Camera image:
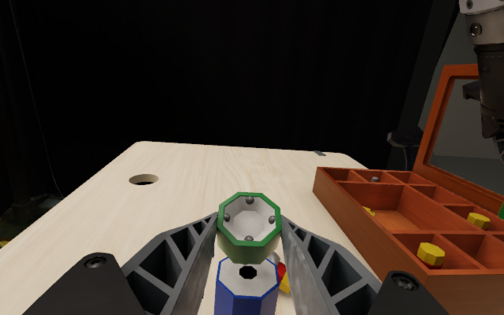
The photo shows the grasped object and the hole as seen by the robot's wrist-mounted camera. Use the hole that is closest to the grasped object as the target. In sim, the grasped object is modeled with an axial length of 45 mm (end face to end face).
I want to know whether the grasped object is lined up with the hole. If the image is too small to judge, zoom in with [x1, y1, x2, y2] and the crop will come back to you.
[180, 180, 290, 290]
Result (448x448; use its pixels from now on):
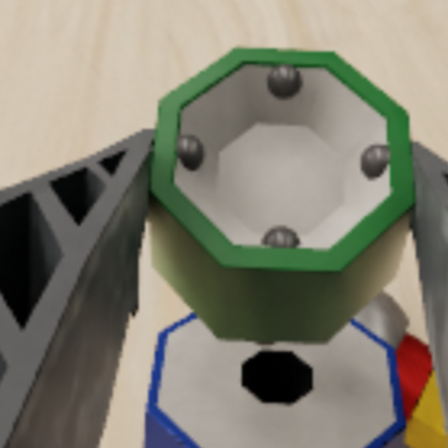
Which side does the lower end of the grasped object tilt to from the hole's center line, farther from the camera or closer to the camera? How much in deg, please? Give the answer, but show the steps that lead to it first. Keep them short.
If it were straight, the grasped object would be seen about 49° from end-on
It's seen about 25° from end-on
Its rear end leans 49 - 25 = 24° closer to the camera, so its lower end points farther from the camera
Answer: 24 deg farther
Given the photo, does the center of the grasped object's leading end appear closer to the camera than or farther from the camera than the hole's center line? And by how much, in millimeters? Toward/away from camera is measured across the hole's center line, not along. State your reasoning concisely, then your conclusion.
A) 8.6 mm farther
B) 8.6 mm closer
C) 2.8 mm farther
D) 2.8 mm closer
Lower end at [264, 327], hole at [277, 376]
Gap along the axis ≈ 5.8 mm
Pushed straight in, it lands at [261, 359]
Its miss has a component of 14.4 px farther from the camera
Scale that way ≈ 5.11 px/mm
Offset = 14.4 / 5.11 = 2.8 mm
Answer: C
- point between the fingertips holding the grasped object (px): [278, 197]
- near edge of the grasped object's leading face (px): [261, 349]
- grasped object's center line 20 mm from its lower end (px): [272, 258]
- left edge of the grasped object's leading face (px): [242, 325]
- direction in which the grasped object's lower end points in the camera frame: [-0.07, 0.74, 0.67]
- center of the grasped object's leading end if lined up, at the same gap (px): [281, 343]
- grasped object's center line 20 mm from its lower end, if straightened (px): [276, 210]
